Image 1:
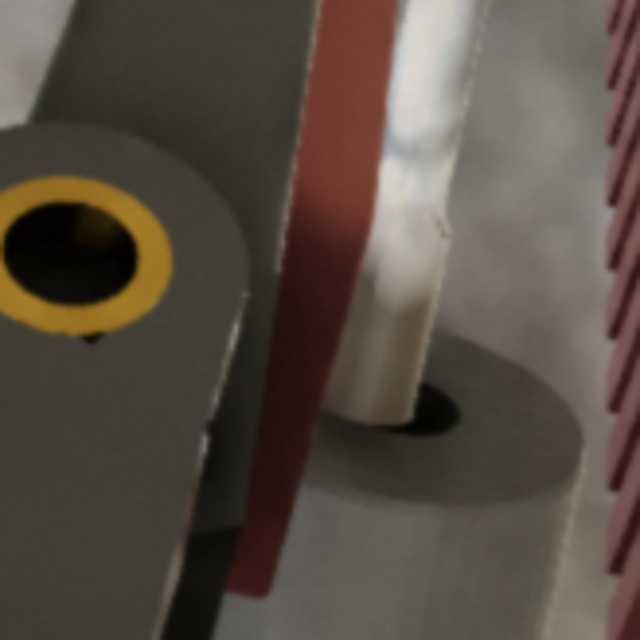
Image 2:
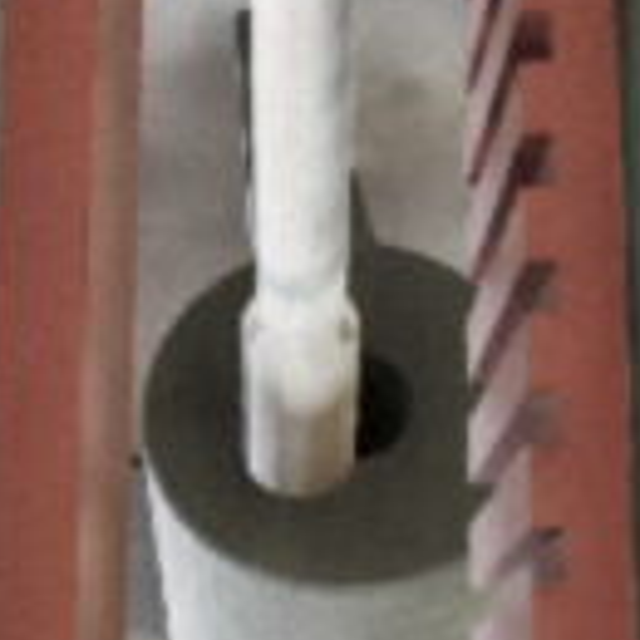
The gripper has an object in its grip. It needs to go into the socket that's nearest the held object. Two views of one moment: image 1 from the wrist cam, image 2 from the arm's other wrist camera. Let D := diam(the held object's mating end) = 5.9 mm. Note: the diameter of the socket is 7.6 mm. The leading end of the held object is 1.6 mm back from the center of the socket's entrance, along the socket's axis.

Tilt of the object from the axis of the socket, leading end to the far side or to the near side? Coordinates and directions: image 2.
Near side
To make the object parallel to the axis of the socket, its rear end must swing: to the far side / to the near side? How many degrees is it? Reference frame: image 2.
7° to the near side
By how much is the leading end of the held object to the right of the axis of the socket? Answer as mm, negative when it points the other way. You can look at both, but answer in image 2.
-3
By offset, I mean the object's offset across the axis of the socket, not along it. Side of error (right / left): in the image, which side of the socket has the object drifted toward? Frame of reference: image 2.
Left
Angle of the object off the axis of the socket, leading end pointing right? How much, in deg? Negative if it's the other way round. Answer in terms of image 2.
-1
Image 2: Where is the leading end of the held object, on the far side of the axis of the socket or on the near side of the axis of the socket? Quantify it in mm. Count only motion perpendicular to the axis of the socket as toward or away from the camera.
4 mm to the near side
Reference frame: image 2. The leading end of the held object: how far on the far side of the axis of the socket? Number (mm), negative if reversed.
-4
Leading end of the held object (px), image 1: [362, 405]
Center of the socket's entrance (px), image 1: [398, 403]
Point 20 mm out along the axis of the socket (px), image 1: [462, 92]
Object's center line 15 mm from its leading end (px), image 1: [415, 156]
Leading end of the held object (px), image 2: [299, 454]
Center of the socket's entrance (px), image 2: [345, 403]
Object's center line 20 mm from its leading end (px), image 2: [302, 198]
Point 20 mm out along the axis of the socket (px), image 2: [344, 188]
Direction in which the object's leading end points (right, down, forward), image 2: [0.00, 0.72, 0.70]
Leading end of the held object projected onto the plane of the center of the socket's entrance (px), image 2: [300, 469]
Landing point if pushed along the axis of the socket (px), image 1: [357, 430]
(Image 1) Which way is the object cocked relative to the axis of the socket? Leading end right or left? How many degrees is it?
1° left
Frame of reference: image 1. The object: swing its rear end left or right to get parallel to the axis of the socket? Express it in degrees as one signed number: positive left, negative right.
1
